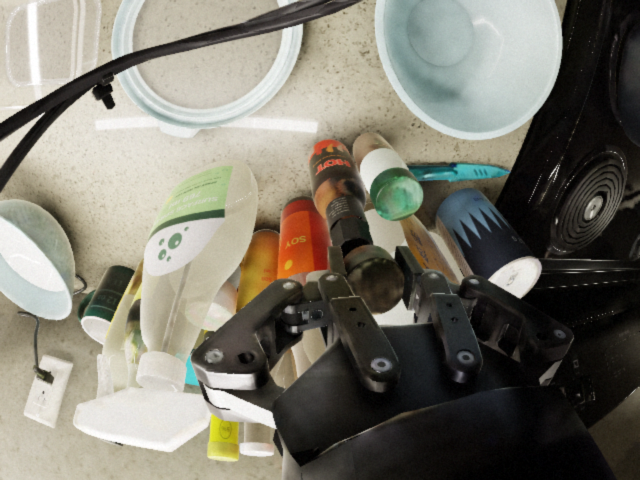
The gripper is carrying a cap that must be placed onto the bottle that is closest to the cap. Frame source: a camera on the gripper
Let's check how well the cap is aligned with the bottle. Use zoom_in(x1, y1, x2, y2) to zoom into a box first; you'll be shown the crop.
zoom_in(280, 200, 410, 330)
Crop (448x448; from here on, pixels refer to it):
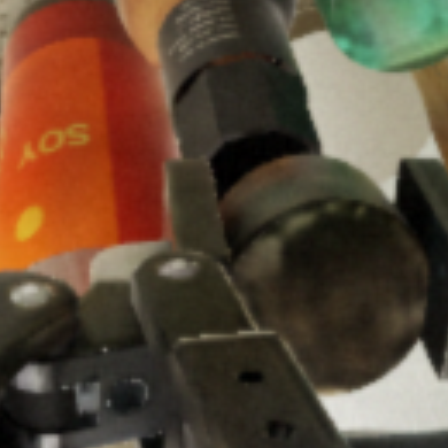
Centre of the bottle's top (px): (259, 179)
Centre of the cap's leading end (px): (302, 246)
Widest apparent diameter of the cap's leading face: 193 px
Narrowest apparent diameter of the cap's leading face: 176 px
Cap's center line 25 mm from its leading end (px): (329, 306)
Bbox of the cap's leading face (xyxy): [206, 153, 395, 333]
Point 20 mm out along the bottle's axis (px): (278, 253)
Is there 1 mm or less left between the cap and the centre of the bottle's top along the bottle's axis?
No
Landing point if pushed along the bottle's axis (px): (275, 152)
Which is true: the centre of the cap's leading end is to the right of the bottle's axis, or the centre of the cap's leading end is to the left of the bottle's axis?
Right
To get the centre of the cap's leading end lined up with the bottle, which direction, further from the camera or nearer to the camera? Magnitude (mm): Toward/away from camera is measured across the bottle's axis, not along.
Further, 5.8 mm
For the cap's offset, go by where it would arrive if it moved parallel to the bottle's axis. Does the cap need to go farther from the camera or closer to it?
Farther from the camera, by 5.8 mm.
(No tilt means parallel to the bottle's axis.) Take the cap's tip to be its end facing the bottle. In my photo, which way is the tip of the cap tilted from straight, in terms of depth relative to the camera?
Away from the camera
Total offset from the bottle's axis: 7.4 mm
